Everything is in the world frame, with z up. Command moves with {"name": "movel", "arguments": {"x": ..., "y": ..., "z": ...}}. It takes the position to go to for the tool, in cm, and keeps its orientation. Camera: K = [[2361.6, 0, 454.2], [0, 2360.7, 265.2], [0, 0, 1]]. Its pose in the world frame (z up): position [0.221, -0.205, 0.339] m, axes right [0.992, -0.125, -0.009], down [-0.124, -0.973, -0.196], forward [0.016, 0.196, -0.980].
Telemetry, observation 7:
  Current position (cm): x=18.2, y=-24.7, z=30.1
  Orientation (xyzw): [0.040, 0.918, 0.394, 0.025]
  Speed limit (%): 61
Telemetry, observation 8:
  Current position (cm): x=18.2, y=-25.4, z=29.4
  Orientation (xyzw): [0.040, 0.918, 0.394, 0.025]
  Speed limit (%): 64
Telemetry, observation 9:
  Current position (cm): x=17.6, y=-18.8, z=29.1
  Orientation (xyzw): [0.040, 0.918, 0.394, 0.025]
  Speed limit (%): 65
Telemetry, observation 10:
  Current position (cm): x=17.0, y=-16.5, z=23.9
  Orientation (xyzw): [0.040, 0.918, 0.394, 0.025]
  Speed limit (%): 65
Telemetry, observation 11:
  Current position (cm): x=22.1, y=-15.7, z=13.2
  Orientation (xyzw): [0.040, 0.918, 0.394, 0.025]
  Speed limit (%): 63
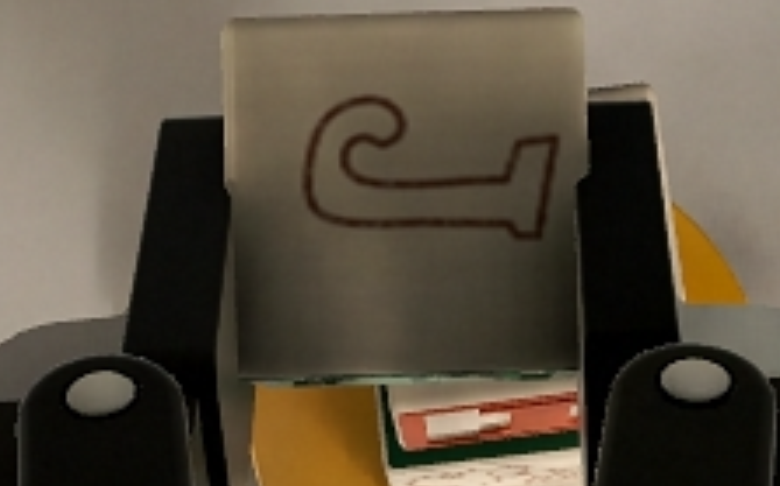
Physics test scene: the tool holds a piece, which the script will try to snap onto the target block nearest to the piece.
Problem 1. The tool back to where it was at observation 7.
{"name": "movel", "arguments": {"x": 18.2, "y": -24.7, "z": 30.1}}

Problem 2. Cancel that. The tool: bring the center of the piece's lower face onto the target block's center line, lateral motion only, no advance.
{"name": "movel", "arguments": {"x": 23.1, "y": -15.9, "z": 13.2}}
